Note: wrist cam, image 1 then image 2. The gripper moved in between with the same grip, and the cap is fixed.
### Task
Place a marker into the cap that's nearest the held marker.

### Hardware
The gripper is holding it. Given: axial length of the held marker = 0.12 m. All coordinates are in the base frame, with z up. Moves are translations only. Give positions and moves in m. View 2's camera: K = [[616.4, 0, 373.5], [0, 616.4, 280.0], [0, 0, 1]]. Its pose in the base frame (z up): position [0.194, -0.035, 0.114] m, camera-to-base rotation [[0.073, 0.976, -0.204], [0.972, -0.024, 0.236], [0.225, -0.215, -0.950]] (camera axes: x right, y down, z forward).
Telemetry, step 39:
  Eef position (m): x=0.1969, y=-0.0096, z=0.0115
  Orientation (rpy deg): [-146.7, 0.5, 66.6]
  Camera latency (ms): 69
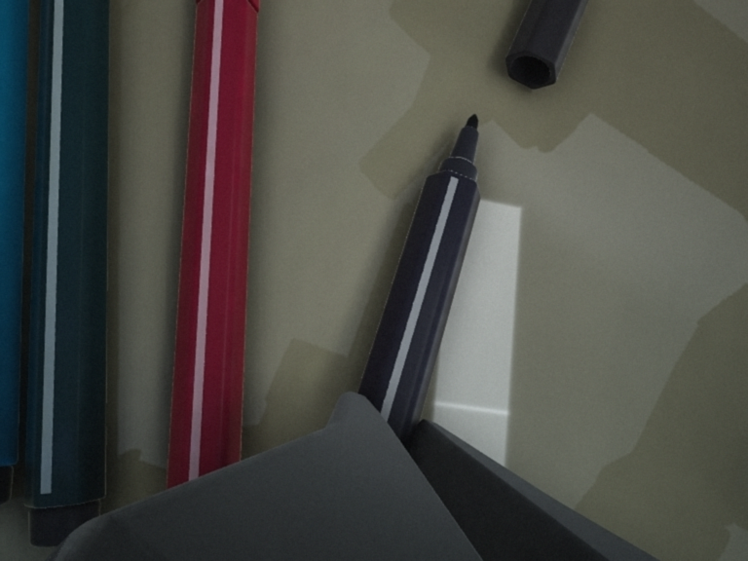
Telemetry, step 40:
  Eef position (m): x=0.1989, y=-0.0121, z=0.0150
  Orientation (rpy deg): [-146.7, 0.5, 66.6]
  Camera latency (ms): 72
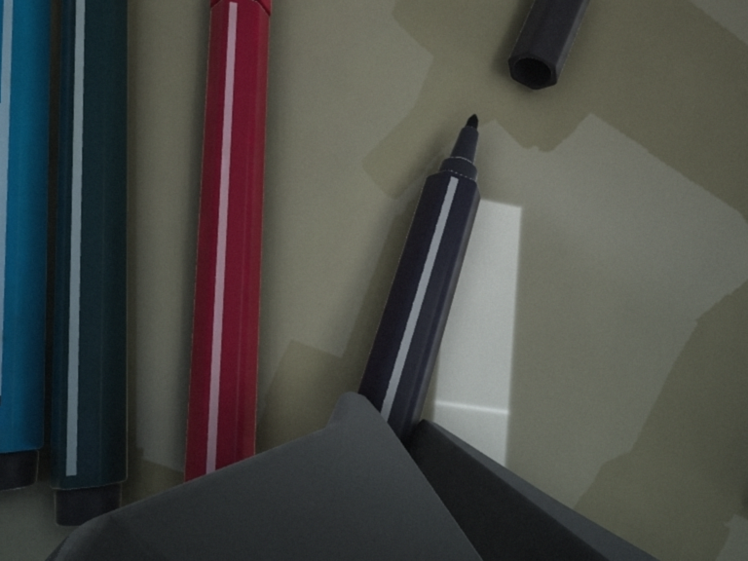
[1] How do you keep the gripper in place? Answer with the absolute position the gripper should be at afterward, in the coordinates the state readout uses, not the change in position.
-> x=0.1989, y=-0.0121, z=0.0150
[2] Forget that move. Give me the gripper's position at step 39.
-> x=0.1969, y=-0.0096, z=0.0115
